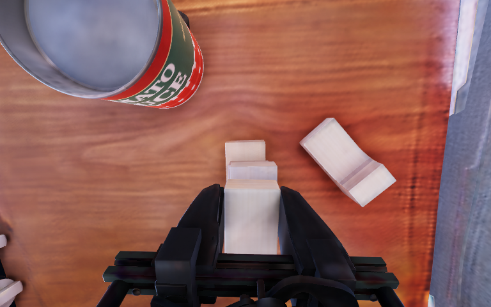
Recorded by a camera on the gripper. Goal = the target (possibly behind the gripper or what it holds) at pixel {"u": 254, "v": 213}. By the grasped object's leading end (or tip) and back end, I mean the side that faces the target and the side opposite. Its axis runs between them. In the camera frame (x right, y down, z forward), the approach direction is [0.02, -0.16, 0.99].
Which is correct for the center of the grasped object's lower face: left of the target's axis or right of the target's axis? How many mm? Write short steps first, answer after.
Leading end at [250, 224], target at [254, 213]
Gap along the axis ≈ 2.1 mm
Pushed straight on, it lands at [250, 222]
Its miss has a component of 3.8 px left
Scale that way ≈ 1.57 px/mm
Offset = 3.8 / 1.57 = 2.4 mm
Answer: 2.4 mm left

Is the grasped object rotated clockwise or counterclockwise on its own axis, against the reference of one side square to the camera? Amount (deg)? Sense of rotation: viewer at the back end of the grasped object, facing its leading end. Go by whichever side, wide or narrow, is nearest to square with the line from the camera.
3° clockwise

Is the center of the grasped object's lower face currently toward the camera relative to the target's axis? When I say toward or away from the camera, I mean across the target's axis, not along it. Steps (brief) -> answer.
Leading end at [250, 224], target at [254, 213]
Gap along the axis ≈ 2.1 mm
Pushed straight on, it lands at [250, 222]
Its miss has a component of 9.7 px away from the camera
Scale that way ≈ 1.46 px/mm
Offset = 9.7 / 1.46 = 6.6 mm
Answer: no
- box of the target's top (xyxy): [229, 165, 278, 256]
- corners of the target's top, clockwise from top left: [229, 166], [278, 165], [277, 256], [231, 256]
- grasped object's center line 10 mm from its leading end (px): [250, 234]
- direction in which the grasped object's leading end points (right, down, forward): [0.01, -0.23, 0.97]
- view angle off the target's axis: 27°
